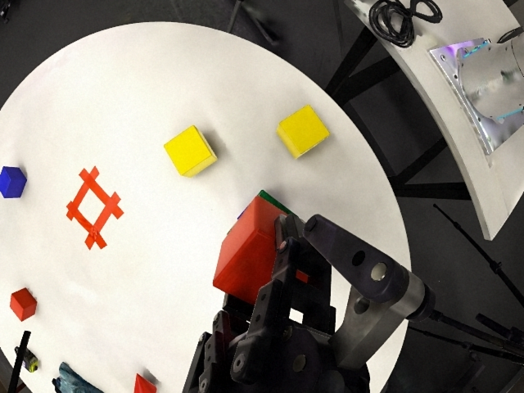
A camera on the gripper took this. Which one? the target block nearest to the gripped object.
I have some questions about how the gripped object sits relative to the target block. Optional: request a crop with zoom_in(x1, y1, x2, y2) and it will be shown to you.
zoom_in(170, 150, 340, 320)
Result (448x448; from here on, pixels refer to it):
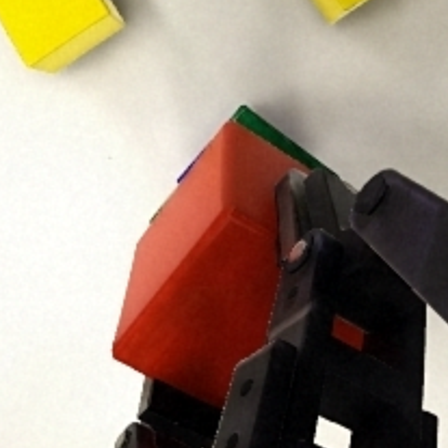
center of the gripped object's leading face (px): (251, 227)
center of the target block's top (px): (256, 216)
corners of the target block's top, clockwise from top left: (246, 106), (365, 207), (265, 320), (146, 223)
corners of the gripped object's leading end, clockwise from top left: (228, 115), (371, 207), (270, 320), (133, 245)
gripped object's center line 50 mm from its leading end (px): (255, 340)
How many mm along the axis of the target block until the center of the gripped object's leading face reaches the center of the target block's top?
Can't tell exactly when looking along the axis: probably 3 to 25 mm. A look from the side would help.
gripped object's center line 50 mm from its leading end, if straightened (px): (256, 269)
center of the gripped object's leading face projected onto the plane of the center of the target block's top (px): (249, 216)
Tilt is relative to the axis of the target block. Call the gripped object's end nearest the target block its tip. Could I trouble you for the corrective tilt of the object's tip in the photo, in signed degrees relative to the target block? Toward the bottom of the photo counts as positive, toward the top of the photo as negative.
+20°
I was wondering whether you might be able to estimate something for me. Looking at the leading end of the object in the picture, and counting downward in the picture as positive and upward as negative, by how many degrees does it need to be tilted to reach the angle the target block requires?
+20°
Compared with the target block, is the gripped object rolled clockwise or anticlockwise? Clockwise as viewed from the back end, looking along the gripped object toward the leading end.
anticlockwise
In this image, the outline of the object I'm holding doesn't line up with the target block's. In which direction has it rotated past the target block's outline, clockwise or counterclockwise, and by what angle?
Counterclockwise, 6°.
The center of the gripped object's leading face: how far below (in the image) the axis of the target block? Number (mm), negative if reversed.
0
